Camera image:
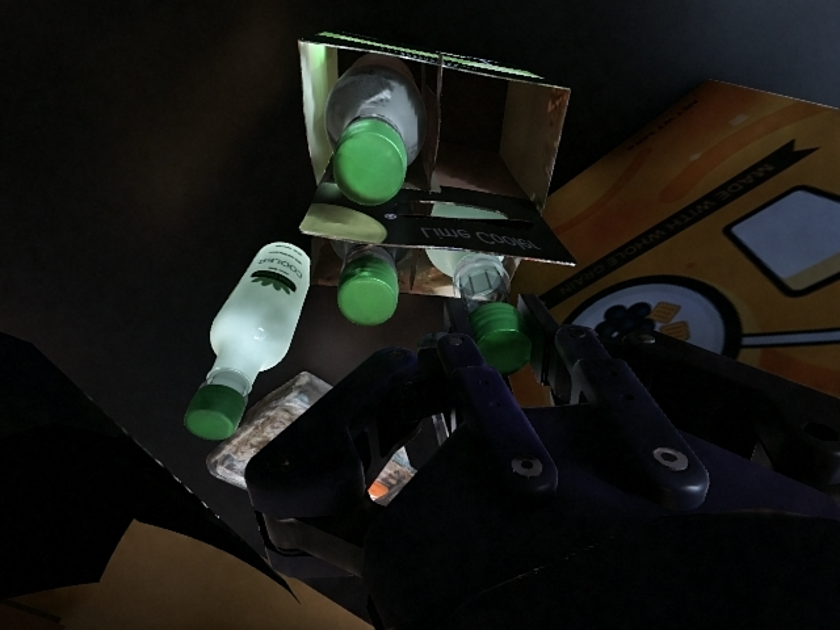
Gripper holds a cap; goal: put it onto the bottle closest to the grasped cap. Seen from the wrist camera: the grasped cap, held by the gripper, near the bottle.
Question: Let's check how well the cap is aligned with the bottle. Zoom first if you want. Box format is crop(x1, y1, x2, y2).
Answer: crop(430, 240, 570, 380)
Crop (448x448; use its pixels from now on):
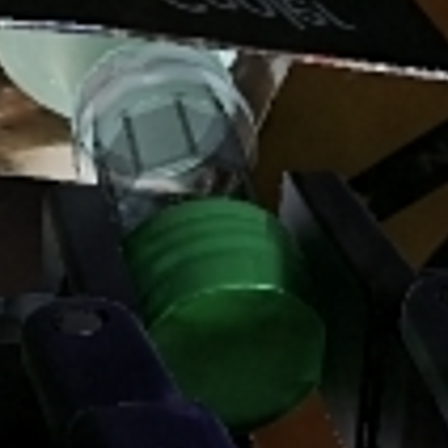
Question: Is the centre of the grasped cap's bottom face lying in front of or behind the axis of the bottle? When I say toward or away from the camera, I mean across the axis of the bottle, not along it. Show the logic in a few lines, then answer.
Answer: Leading end at (199, 275), bottle at (184, 216)
Gap along the axis ≈ 8.4 mm
Pushed straight on, it lands at (188, 237)
Its miss has a component of 21.9 px away from the viewer
Scale that way ≈ 6.02 px/mm
Offset = 21.9 / 6.02 = 3.6 mm
So: behind
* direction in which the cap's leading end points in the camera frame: [-0.06, -0.60, 0.80]
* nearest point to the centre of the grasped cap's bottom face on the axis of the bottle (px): (196, 253)
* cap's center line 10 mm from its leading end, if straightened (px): (213, 325)
